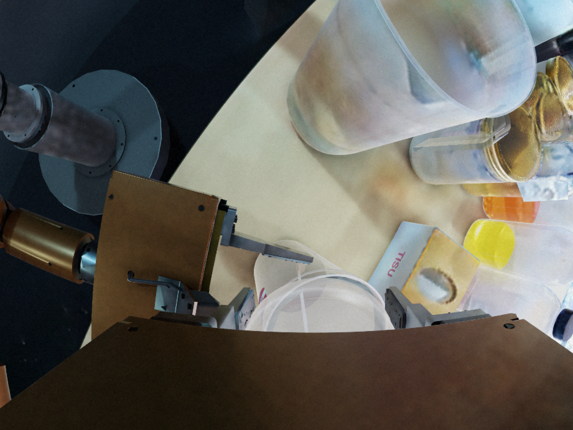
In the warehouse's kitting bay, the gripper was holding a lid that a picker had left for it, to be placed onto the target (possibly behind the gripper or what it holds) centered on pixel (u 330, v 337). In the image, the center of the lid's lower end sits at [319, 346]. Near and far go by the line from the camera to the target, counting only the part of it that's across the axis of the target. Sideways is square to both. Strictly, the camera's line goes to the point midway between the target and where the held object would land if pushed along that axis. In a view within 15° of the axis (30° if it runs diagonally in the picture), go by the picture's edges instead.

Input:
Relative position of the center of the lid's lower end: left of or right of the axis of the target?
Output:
Left
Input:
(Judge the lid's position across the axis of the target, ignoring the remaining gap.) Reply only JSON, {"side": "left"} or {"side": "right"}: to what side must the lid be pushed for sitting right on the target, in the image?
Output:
{"side": "right"}
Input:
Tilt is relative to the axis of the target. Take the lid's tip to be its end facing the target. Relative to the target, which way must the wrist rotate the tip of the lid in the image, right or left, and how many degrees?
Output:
Left, 13 degrees
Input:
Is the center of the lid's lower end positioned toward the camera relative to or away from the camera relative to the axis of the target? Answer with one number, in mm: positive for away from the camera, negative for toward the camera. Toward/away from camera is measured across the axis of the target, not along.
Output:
-9
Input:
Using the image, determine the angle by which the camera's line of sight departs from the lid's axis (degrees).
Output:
30
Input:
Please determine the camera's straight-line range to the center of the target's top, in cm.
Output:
22.3 cm
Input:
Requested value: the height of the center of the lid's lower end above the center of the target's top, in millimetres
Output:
18
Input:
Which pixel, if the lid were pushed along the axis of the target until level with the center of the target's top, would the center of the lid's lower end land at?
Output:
[313, 335]
